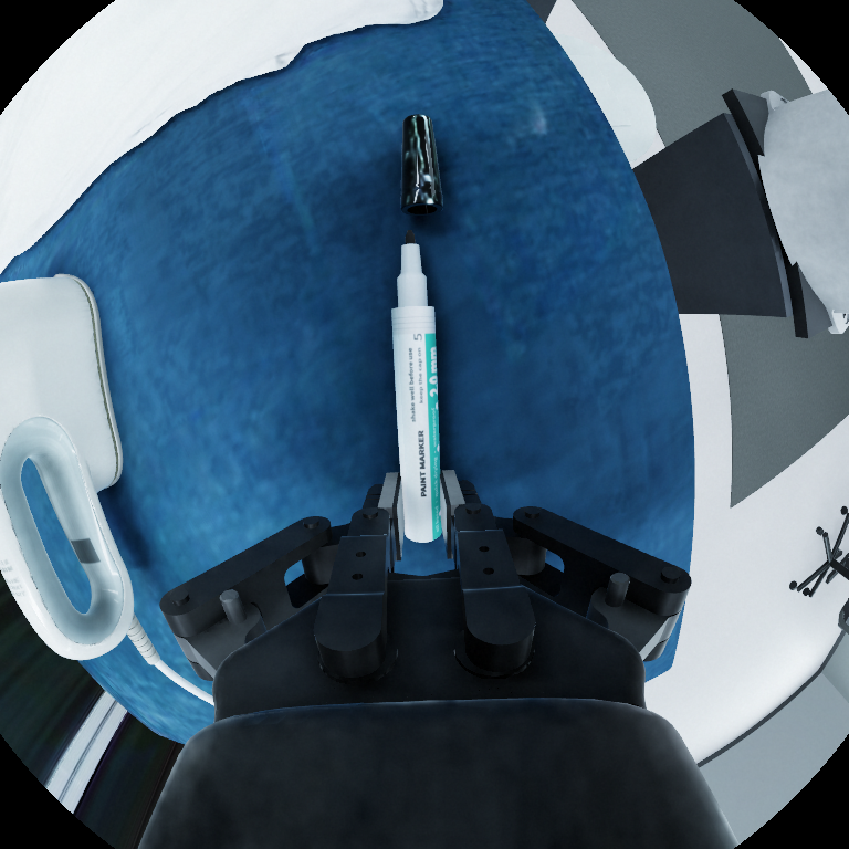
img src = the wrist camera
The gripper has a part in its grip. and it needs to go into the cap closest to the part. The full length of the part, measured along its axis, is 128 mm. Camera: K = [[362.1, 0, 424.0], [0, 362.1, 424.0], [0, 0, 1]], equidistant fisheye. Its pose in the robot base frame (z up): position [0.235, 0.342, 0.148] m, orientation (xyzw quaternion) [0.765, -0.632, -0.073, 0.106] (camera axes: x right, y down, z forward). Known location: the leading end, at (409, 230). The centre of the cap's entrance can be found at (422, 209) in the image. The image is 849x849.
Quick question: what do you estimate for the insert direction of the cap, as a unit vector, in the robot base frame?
[0.97, 0.24, 0.00]
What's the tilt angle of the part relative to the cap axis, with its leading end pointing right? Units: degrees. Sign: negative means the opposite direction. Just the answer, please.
0
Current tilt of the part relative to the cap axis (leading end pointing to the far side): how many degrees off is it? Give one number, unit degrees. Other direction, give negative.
+1
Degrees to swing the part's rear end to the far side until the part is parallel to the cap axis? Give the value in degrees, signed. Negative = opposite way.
+1
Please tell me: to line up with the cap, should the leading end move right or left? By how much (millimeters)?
right, 5.2 mm
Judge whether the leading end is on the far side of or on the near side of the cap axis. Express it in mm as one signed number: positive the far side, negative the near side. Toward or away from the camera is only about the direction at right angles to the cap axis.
+1.7
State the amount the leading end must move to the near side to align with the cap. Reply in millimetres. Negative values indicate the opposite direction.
+1.7
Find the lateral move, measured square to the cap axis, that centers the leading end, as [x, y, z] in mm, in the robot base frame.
[1.2, -5.0, 1.7]
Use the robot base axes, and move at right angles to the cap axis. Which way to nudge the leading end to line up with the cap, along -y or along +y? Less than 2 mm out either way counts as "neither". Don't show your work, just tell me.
-y
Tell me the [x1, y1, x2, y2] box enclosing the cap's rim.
[407, 204, 437, 214]
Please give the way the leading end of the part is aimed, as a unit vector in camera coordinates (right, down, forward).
[-0.04, -0.97, -0.23]
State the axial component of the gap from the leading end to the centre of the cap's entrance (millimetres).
8.0 mm
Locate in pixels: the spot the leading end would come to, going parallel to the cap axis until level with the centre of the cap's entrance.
(408, 211)
